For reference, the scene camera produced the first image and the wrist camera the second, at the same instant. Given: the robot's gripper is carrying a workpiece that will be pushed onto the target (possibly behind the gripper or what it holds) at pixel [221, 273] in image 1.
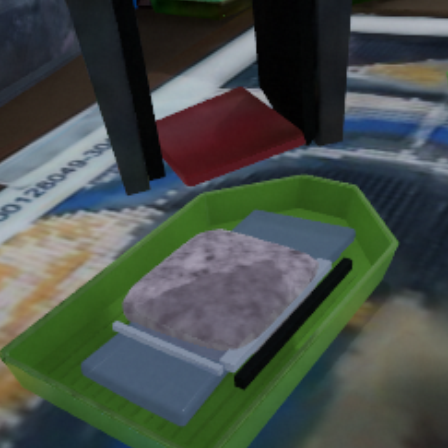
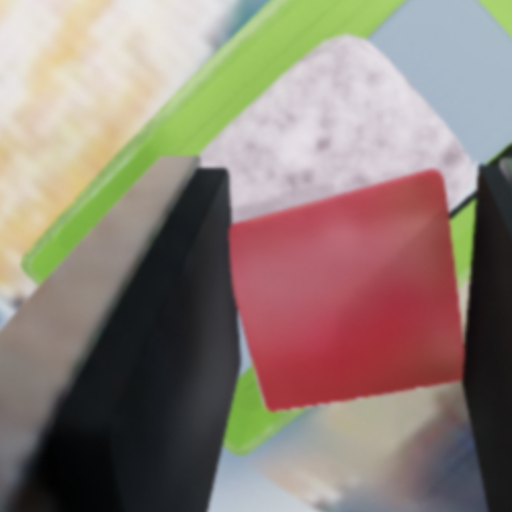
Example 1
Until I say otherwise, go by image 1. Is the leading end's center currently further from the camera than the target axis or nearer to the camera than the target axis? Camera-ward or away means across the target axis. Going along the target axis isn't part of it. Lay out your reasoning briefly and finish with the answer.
Image 1: leading end at (218, 138), target at (221, 273)
Image 2: leading end at (347, 294), target at (328, 188)
Let g be the gap along the axis, d the offset away from image 1's camera, and s the offset to the right in image 1
s ≈ 0.8 mm
In image 1 it looks 24.1 mm out along the axis: 0.82 g + 0.57 d = 24.1
In image 2 it looks 11.0 mm out along the axis: 0.29 g - 0.88 d + 0.37 s = 11.0
Solving: g = 30.8 mm, d = -2.0 mm
So: Nearer
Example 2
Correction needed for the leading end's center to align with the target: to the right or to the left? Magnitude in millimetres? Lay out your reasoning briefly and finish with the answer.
Leading end at (218, 138), target at (221, 273)
Gap along the axis ≈ 30.6 mm
Pushed straight on, it lands at (225, 278)
Its miss has a component of 3.9 px to the right
Scale that way ≈ 4.96 px/mm
Offset = 3.9 / 4.96 = 0.8 mm
So: Left, 0.8 mm
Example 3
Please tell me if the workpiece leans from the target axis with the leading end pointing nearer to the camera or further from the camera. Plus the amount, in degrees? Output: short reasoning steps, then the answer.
If it were straight, the workpiece would be seen about 66° from end-on
It's seen about 61° from end-on
Its tail end leans 66 - 61 = 5° nearer to the camera, so its leading end points further from the camera
So: Further, 5°
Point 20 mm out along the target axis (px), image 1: (216, 186)
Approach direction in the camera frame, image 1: [0.13, 0.83, 0.55]
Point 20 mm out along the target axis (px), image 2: (337, 238)
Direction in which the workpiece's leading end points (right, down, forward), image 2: [-0.01, -0.39, 0.92]
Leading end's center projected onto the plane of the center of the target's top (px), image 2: (330, 202)
